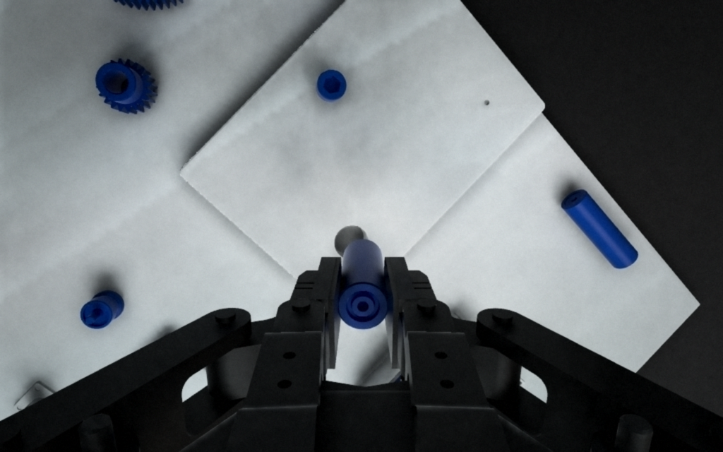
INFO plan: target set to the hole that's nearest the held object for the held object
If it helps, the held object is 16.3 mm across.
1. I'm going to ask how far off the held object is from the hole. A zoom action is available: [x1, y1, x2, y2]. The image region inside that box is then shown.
[300, 190, 430, 320]
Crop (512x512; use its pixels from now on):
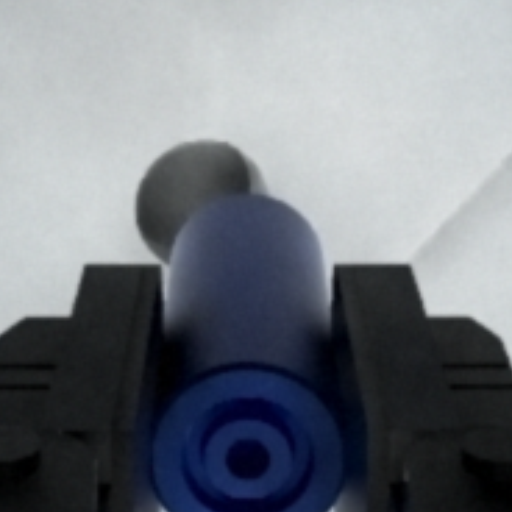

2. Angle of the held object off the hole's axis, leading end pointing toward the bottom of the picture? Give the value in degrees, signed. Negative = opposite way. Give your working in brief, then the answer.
Leading end at (247, 265)
30 mm back along its center line: (247, 371)
If it were straight, that would be at (306, 336)
The difference has a component of 34.0 px toward the bottom of the picture
At about 10.8 px/mm, that's 34.0 / 10.8 = 3.1 mm
Its tail end leans asin(3.1 / 30) = 6° that way, so its leading end points toward the top of the picture
So: -6

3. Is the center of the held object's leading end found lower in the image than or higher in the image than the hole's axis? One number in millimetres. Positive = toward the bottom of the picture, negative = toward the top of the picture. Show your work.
Leading end at (247, 265), hole at (203, 206)
Gap along the axis ≈ 33.9 mm
Pushed straight in, it lands at (199, 207)
Its miss has a component of 0.8 px toward the bottom of the picture
Scale that way ≈ 7.89 px/mm
Offset = 0.8 / 7.89 = 0.1 mm
So: 0.1

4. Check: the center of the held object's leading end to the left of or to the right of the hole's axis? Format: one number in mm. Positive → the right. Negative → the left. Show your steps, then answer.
Leading end at (247, 265), hole at (203, 206)
Gap along the axis ≈ 33.9 mm
Pushed straight in, it lands at (199, 207)
Its miss has a component of 3.9 px to the left
Scale that way ≈ 7.94 px/mm
Offset = 3.9 / 7.94 = 0.5 mm
So: -0.5

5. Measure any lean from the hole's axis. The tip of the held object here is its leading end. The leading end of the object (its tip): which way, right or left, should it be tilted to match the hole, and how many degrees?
Left, 10°

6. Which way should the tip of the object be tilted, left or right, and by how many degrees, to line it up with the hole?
Left, 10 degrees
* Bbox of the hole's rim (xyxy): [136, 140, 269, 272]
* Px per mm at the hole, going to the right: 7.9
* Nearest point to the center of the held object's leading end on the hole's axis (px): (251, 264)
